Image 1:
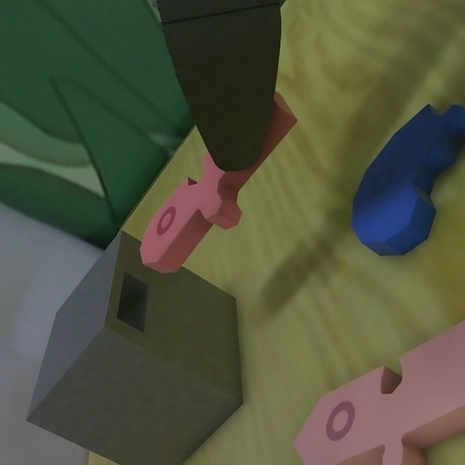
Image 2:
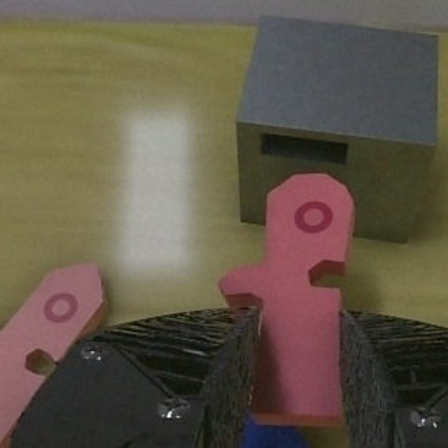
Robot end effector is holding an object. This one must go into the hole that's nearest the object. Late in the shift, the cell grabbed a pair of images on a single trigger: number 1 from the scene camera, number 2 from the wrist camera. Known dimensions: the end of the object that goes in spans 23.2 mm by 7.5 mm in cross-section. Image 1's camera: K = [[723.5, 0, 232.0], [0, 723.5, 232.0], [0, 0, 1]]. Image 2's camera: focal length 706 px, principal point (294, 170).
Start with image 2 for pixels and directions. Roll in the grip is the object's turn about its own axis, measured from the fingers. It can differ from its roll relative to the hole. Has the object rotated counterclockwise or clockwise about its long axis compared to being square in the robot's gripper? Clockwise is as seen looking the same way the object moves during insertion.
Counterclockwise
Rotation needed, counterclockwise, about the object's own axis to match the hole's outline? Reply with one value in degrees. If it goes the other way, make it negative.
-9
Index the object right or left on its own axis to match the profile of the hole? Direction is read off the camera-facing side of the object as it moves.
Right
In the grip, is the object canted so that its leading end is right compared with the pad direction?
Yes
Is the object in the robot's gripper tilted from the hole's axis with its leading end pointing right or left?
Left
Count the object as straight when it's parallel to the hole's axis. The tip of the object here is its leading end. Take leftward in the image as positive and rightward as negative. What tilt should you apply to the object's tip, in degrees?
-3°
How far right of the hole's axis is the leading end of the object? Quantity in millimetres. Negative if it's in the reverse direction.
+4
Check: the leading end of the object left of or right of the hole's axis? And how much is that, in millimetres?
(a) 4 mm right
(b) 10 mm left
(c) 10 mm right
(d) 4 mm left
a
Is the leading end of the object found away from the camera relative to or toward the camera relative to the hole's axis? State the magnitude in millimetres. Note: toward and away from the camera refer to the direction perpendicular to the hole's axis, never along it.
Toward, 3 mm
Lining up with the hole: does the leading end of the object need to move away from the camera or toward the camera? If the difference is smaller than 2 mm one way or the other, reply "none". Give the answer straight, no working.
Away
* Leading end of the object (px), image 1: (150, 261)
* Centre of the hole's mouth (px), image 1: (133, 301)
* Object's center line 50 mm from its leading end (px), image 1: (246, 141)
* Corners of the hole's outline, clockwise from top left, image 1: (124, 271), (148, 285), (143, 333), (116, 318)
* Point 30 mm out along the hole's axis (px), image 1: (187, 236)
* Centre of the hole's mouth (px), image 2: (303, 149)
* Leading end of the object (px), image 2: (312, 181)
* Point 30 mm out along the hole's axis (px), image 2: (289, 235)
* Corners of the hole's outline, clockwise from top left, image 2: (260, 132), (348, 143), (345, 164), (260, 154)
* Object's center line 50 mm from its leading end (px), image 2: (299, 353)
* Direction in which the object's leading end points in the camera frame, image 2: [0.07, -0.79, 0.60]
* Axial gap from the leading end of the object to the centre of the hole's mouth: 13 mm
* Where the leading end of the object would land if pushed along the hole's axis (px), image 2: (317, 144)
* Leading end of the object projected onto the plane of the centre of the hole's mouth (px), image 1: (127, 289)
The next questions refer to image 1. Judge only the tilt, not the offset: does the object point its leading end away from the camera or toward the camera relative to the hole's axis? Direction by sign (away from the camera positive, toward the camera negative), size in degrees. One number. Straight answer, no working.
-3
